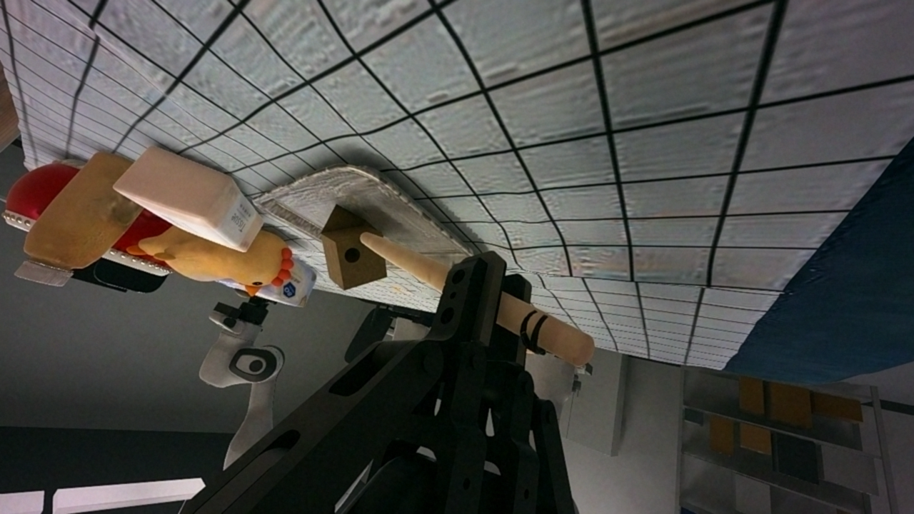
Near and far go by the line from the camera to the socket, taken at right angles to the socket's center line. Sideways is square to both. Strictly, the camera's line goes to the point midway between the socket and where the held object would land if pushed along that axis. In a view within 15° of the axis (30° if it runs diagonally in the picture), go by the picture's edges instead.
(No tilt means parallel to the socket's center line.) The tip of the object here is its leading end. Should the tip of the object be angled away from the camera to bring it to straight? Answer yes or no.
no
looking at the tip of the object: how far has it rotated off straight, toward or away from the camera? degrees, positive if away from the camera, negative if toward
+9°
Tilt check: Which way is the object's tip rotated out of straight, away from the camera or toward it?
The tip is rotated 9° away from the camera.
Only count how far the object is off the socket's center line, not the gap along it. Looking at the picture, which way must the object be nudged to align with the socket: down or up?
Down
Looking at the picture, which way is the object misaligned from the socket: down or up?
Up
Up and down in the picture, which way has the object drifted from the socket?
Up
